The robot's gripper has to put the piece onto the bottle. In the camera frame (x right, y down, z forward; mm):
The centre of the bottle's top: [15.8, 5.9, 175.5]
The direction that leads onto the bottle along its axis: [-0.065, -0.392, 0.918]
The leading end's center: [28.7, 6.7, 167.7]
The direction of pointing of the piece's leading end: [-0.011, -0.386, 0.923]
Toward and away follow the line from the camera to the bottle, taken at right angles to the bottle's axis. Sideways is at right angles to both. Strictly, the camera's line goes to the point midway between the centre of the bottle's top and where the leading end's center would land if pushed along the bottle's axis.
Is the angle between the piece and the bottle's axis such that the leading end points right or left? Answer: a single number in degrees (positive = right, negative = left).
3
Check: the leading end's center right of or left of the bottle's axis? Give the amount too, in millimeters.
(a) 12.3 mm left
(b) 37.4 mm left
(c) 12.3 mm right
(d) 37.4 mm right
c
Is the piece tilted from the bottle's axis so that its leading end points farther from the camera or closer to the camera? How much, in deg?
2° farther
